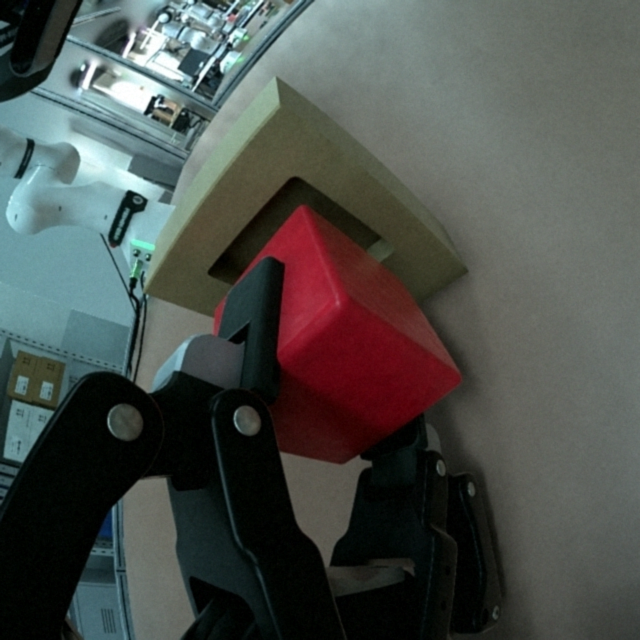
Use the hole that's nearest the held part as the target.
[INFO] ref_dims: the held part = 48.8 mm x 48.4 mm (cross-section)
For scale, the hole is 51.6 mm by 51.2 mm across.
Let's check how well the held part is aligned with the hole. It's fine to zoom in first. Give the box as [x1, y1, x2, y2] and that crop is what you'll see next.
[130, 100, 510, 480]
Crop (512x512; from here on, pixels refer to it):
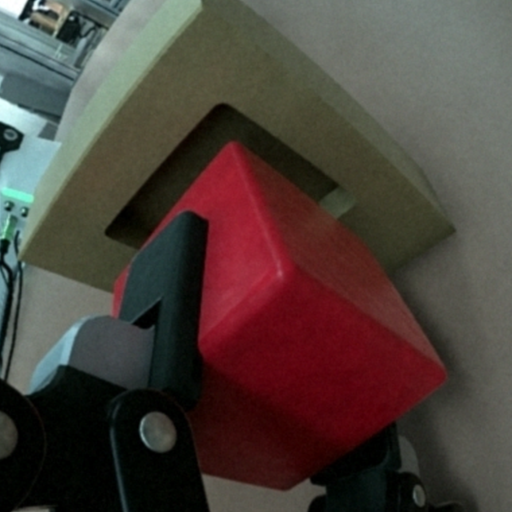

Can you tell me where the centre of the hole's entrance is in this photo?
(231, 215)

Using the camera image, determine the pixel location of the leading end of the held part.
(241, 260)

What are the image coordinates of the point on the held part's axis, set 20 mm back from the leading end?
(256, 312)

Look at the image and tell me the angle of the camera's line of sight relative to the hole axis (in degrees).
46

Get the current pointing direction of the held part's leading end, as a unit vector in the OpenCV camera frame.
[-0.19, -0.63, 0.75]

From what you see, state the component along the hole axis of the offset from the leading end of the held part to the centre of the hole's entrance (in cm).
1.3

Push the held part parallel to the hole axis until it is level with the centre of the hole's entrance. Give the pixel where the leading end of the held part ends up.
(236, 225)

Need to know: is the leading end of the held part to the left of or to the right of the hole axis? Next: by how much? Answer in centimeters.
0.1 cm right

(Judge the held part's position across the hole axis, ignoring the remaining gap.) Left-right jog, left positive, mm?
1 mm

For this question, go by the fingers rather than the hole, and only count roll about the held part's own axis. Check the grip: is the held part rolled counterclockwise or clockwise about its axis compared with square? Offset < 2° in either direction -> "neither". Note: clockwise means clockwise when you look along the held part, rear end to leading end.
neither

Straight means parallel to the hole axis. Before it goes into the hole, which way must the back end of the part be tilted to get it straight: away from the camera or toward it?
The back end must be tilted 16° away from the camera.

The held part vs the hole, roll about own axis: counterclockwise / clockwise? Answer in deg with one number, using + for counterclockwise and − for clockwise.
-1

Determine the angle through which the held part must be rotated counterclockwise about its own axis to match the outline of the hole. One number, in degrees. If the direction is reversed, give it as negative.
1

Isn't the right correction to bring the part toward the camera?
Yes

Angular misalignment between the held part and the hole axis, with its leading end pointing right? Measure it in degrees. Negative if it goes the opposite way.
-4

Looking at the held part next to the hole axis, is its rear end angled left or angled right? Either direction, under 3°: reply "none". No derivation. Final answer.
right

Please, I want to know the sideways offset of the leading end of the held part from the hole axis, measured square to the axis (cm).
0.4
